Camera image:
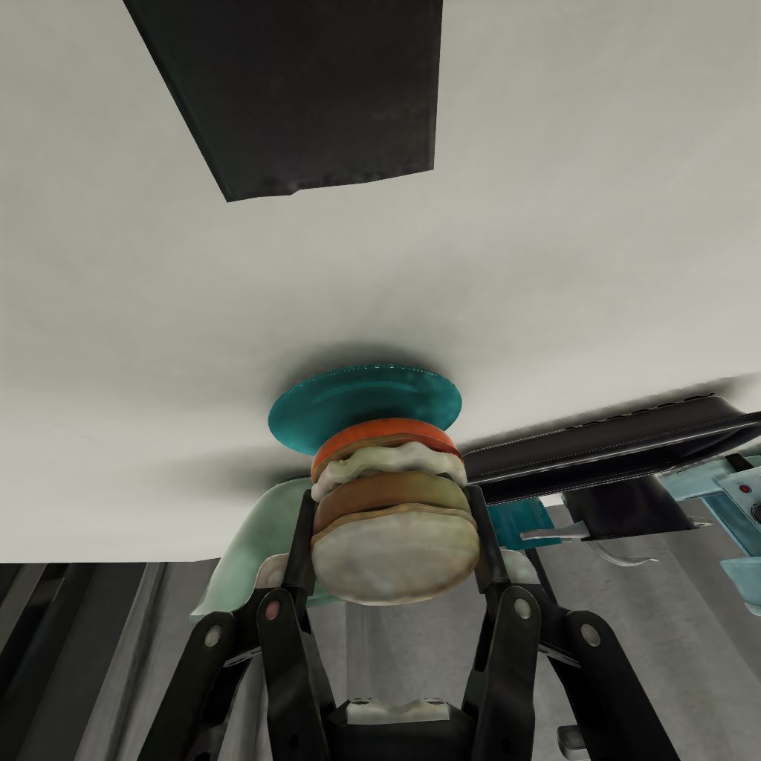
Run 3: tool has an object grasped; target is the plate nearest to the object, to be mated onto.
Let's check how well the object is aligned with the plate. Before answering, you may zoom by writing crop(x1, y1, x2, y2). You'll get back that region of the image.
crop(140, 310, 490, 660)
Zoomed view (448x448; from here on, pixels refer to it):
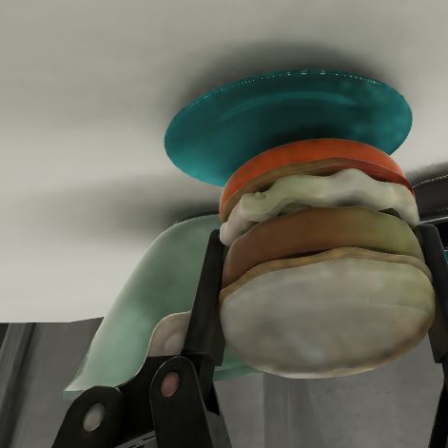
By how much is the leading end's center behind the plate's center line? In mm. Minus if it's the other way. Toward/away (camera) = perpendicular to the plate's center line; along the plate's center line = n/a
12.6
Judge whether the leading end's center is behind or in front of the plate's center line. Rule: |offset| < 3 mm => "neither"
Behind
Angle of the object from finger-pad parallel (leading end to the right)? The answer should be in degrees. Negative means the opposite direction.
-5.8
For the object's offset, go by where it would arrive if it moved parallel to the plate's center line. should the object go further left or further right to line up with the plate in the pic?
further left
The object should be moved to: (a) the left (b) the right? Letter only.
a
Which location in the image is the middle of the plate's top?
[293, 148]
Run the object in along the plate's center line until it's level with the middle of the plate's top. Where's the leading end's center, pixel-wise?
[309, 159]
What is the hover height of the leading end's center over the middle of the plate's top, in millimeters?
15.9 mm
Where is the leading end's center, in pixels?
[313, 193]
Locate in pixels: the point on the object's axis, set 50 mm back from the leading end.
[331, 334]
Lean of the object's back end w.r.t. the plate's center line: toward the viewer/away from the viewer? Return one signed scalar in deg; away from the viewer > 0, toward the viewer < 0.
-12.7
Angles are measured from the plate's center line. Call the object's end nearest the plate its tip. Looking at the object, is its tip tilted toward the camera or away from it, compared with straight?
away
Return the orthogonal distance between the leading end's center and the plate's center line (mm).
14.2 mm
